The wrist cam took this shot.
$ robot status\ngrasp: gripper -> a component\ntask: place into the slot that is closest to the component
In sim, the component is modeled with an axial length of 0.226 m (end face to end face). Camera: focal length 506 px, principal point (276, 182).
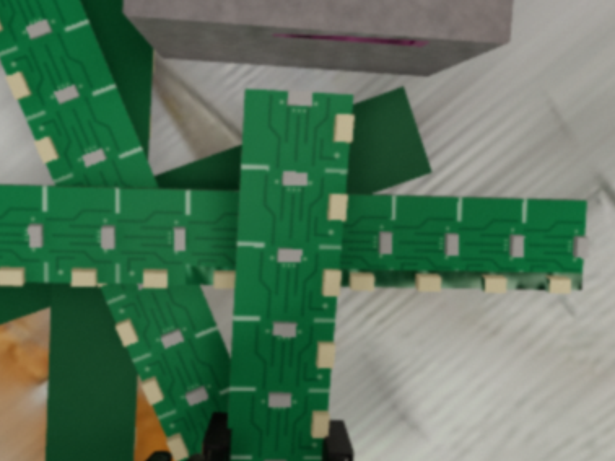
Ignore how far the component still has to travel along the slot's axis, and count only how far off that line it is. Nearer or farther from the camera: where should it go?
nearer
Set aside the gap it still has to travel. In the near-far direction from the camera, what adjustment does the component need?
Move it nearer the camera.
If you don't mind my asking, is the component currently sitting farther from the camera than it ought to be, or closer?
farther
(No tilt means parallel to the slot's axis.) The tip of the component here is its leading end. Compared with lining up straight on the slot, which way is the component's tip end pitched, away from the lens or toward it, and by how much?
Toward the lens, 4°
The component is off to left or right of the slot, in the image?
Left
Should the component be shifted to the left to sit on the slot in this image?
No
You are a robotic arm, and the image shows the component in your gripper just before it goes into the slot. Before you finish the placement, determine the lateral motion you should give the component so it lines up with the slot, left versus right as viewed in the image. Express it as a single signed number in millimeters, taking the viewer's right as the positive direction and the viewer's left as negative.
+12.4 mm
